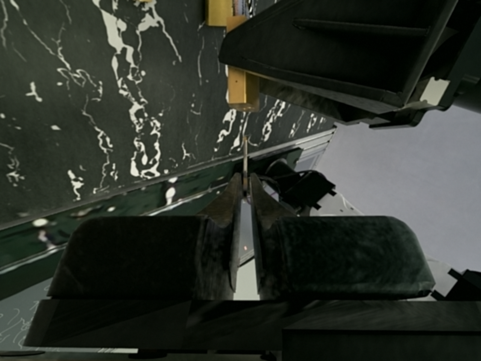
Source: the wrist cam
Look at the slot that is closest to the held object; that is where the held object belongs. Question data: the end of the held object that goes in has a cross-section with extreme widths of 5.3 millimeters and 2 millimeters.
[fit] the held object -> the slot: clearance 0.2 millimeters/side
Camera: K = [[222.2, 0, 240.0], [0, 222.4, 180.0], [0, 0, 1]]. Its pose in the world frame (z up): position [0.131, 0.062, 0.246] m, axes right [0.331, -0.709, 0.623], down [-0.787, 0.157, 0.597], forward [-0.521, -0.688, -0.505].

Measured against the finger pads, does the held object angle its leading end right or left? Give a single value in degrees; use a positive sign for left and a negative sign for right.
-0.7
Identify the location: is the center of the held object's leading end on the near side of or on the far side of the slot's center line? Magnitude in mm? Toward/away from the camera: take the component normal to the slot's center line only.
Hard to tell from this view: somewhere between 3 mm to the near side and 20 mm to the far side. A closer look or another angle would help.
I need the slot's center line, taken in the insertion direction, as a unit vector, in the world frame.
[0.87, 0.00, -0.49]
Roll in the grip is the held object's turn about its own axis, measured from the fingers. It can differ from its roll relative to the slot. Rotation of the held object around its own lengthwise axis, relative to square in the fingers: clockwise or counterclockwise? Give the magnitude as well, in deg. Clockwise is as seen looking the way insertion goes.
Can't tell exactly from this view: somewhere between 33.0° clockwise and 22.0° counterclockwise. I'd look again from closer, or from another side.
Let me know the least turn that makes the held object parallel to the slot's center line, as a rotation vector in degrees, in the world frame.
[0, 0, 0]
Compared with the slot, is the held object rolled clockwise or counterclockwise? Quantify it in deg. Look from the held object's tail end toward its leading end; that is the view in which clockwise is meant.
Can't tell exactly from this view: probably between 31.0° clockwise and 24.0° counterclockwise. I'd look again from closer, or from another side.
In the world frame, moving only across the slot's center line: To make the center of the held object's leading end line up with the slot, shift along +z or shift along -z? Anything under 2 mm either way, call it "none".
none
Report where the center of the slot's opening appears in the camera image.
(245, 108)
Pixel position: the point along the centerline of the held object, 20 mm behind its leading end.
(245, 169)
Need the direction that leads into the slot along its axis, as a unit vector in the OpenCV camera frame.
[-0.02, -0.98, -0.21]
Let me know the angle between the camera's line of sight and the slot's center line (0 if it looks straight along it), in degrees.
84.1
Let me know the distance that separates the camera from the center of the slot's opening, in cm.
14.1 cm
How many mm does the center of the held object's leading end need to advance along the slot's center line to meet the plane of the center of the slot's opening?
17 mm
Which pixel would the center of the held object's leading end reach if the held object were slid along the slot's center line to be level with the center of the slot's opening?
(244, 108)
